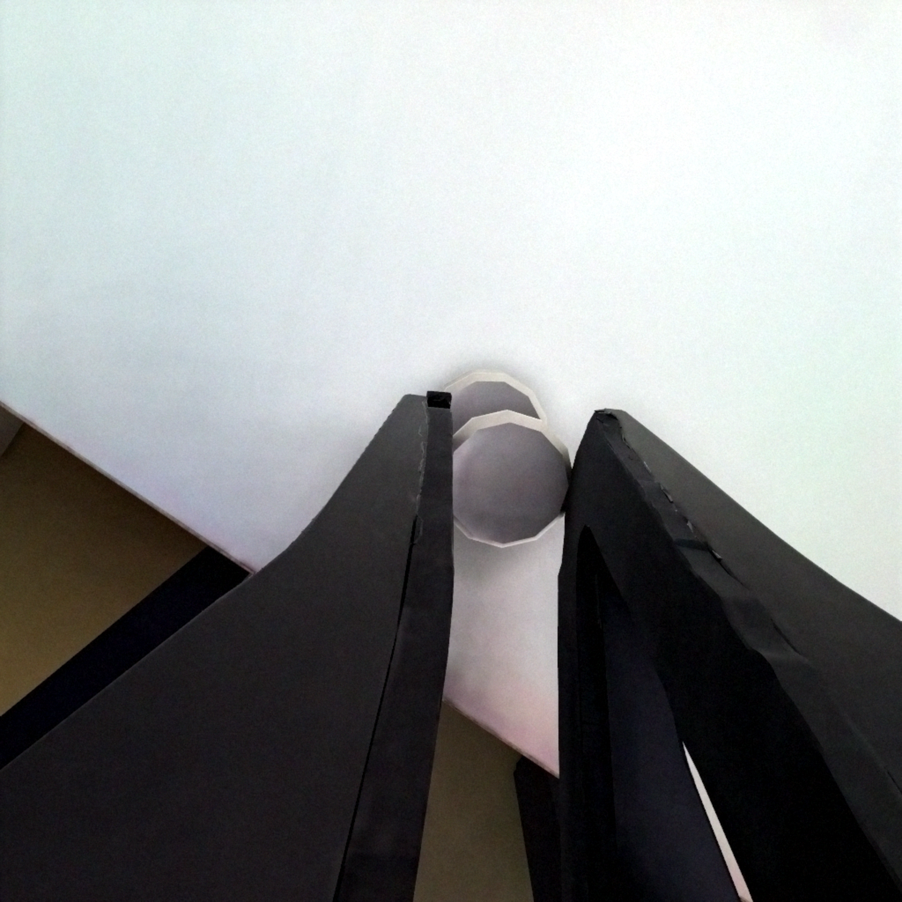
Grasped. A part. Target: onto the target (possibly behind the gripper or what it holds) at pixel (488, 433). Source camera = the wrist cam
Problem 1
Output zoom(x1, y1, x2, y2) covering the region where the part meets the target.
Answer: zoom(330, 300, 670, 640)
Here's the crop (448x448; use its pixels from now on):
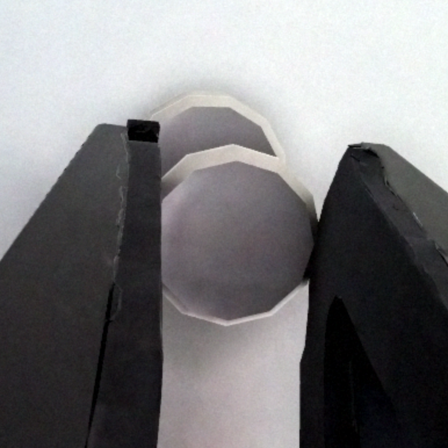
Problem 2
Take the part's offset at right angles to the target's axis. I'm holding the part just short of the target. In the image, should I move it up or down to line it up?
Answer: up
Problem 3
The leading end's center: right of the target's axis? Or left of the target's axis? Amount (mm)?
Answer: Right, 1.2 mm
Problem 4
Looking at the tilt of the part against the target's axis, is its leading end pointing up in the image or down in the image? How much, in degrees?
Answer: Up, 2 degrees
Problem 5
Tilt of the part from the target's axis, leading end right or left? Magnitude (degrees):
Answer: Left, 1 degree
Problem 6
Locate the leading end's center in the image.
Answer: [227, 230]
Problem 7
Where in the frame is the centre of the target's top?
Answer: [208, 175]
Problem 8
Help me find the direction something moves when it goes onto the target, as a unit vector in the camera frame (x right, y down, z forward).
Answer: [-0.01, -0.15, 0.99]
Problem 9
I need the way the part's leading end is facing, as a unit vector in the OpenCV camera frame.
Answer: [-0.03, -0.18, 0.98]
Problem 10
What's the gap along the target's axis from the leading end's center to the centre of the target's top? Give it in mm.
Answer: Can't tell exactly from nearly end-on: roughly 4 to 15 mm. A side view would settle it.
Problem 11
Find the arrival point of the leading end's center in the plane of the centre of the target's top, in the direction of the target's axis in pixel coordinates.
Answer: [220, 214]
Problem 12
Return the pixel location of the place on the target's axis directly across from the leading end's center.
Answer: [214, 187]
